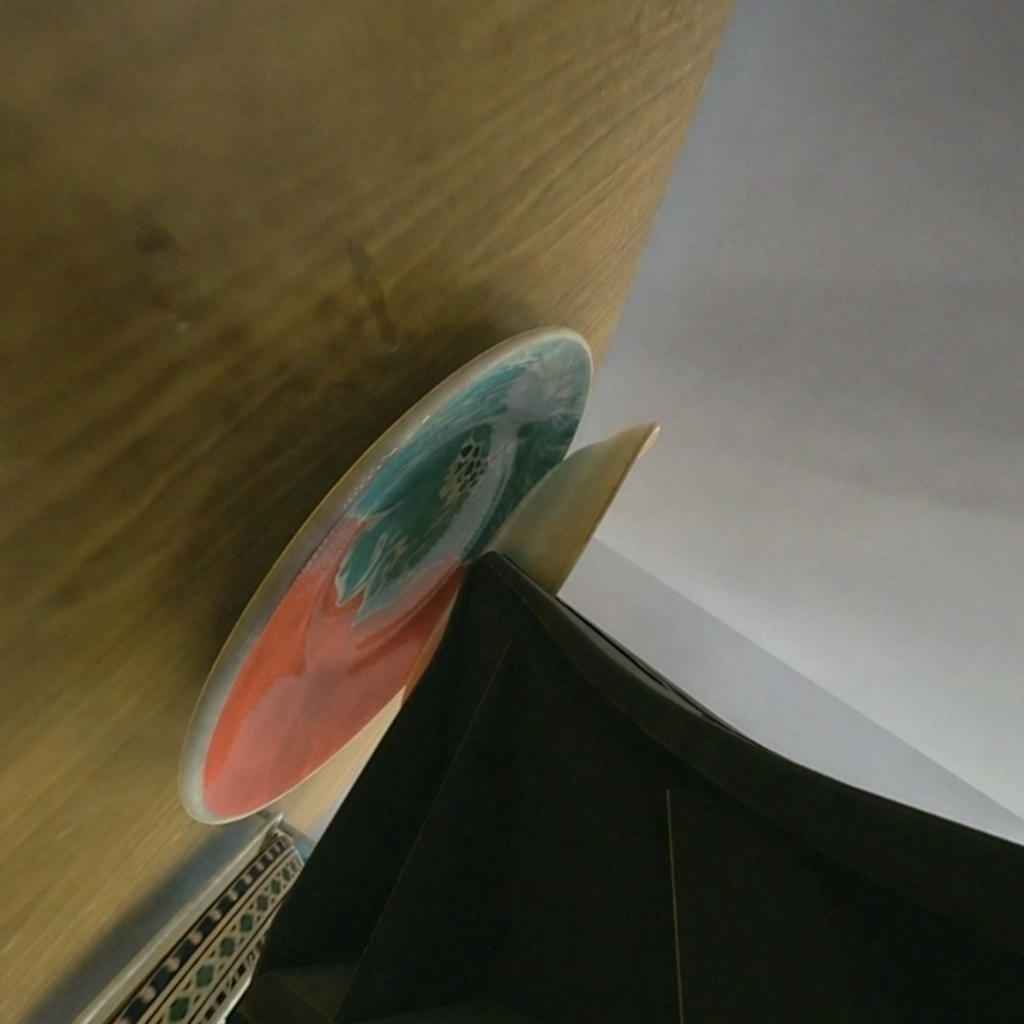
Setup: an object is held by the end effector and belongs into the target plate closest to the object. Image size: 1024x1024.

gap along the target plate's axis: 11 mm
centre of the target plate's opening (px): (464, 563)
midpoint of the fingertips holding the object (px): (520, 557)
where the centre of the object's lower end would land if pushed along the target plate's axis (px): (482, 554)
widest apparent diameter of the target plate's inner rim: 566 px
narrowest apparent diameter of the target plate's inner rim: 150 px
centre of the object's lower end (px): (499, 566)
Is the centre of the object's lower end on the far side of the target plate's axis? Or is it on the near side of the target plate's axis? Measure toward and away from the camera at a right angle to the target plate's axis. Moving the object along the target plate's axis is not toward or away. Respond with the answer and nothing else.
far side
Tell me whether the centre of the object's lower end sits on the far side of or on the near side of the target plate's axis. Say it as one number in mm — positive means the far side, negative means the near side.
25
